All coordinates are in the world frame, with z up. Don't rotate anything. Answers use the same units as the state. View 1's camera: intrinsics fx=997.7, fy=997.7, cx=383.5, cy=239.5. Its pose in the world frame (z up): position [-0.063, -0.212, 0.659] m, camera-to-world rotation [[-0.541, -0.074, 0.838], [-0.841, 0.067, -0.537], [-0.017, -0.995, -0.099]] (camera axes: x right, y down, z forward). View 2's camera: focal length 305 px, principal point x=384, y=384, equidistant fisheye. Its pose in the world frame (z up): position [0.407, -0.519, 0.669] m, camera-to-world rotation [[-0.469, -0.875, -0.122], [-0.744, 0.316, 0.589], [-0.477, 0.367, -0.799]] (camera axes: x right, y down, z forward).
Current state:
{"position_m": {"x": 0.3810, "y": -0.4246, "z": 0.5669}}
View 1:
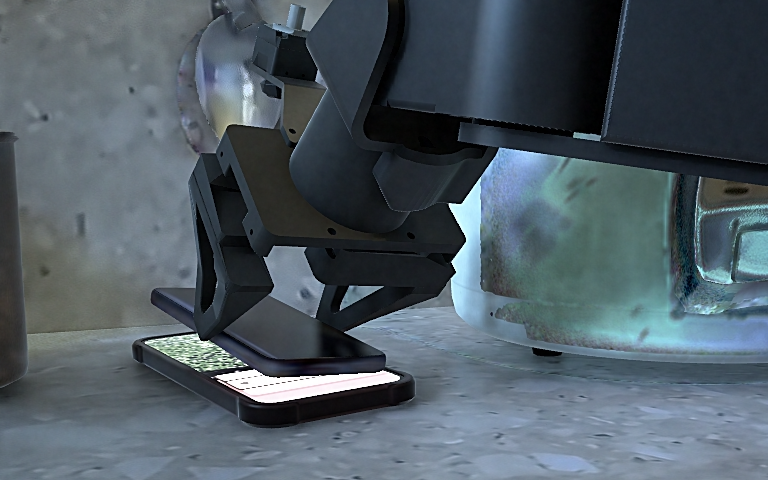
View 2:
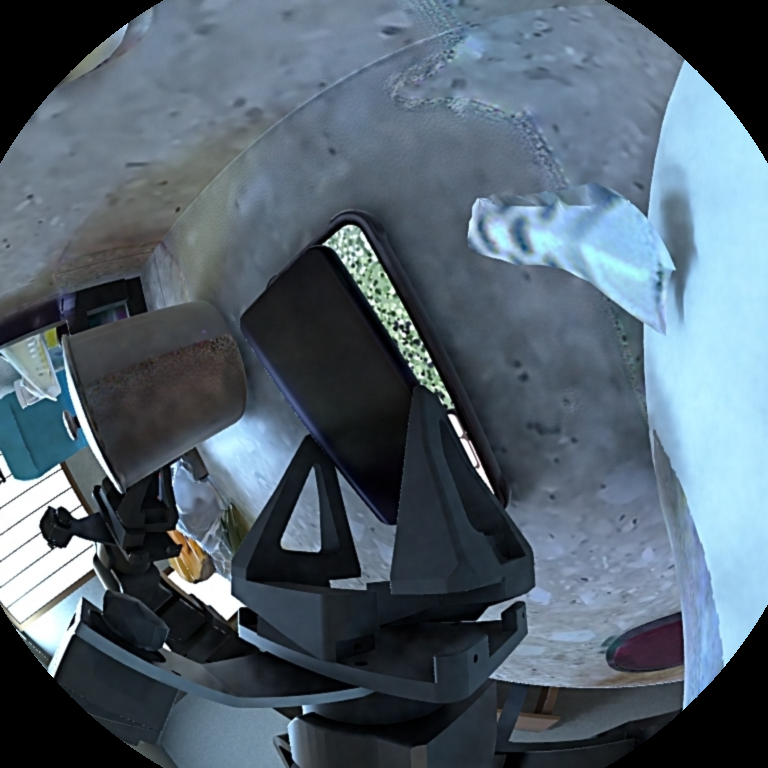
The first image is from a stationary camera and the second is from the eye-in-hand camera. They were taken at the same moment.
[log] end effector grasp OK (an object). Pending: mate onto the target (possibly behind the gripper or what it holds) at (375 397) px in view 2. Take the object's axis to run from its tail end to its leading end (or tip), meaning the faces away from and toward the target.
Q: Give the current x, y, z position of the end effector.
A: {"x": 0.3810, "y": -0.4246, "z": 0.5669}
